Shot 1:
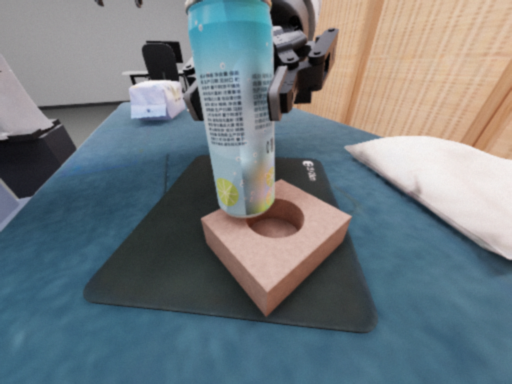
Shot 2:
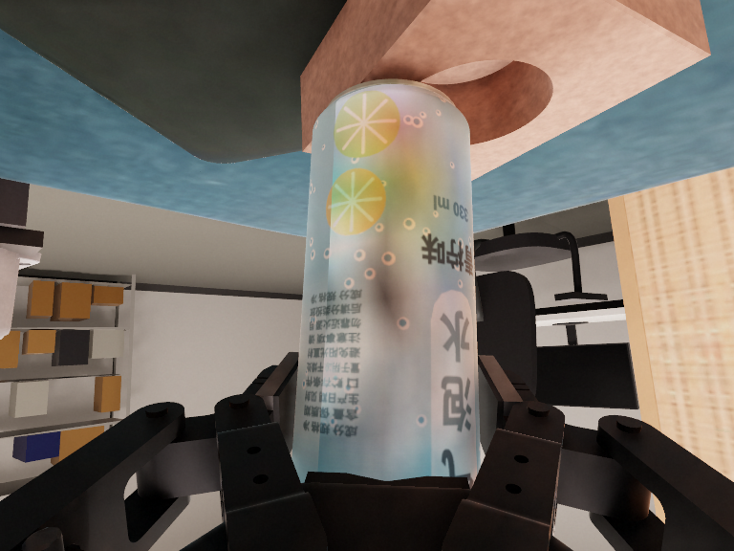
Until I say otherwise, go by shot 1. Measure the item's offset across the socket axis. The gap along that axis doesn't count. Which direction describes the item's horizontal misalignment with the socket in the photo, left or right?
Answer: Left
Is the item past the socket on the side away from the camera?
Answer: Yes
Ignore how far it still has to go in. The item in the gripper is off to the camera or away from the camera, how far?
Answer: Away from the camera, 12.2 mm.
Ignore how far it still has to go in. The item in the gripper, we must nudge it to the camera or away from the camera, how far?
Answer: To the camera, 12.2 mm.
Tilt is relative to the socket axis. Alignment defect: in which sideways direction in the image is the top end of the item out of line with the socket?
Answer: Left
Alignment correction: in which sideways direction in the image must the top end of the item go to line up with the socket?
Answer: Right
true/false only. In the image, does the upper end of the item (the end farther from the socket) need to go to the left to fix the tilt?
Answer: false
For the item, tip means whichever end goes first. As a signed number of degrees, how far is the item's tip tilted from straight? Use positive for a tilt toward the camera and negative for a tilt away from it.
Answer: +5°
